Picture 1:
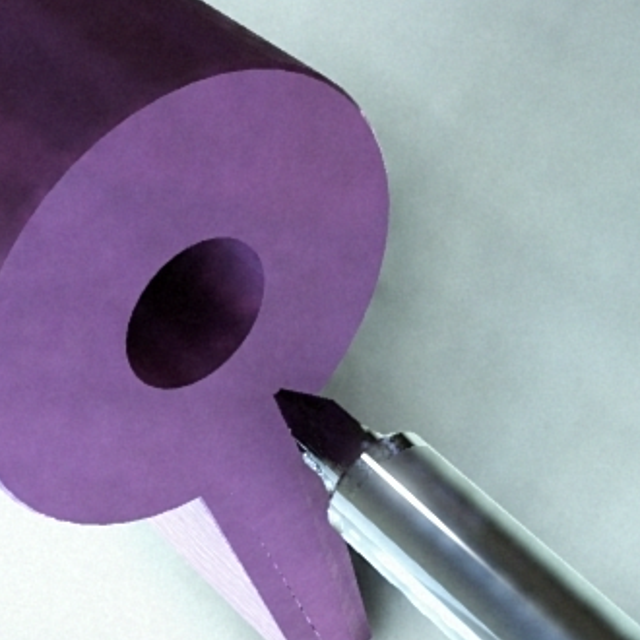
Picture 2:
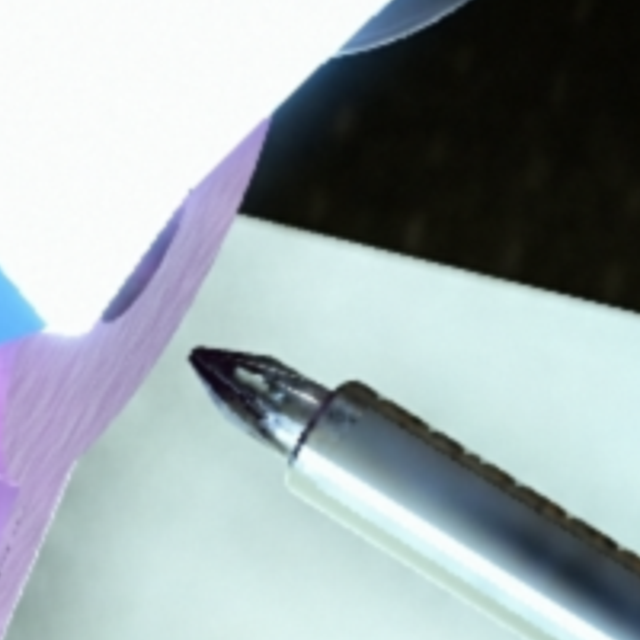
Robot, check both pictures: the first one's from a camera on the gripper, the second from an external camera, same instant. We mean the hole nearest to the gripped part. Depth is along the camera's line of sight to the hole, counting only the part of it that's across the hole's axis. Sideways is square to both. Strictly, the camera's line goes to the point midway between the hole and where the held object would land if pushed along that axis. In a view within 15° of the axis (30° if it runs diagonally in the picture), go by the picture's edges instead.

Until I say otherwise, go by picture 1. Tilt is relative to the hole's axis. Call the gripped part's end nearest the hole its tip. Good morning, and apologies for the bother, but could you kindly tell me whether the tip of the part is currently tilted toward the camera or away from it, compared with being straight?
Toward
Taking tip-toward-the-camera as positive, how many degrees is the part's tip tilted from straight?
5 degrees
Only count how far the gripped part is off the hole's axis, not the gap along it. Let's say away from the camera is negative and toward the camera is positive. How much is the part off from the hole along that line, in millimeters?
-7 mm
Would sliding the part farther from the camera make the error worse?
Yes
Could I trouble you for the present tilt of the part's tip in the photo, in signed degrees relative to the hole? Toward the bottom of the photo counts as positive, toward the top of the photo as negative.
-2°
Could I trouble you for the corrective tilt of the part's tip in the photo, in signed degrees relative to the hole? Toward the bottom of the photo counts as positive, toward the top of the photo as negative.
+2°
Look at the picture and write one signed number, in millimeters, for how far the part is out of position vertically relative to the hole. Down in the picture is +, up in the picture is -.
+1 mm
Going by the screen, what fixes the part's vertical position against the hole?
Bring it higher
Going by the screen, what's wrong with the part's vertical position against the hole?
It's low
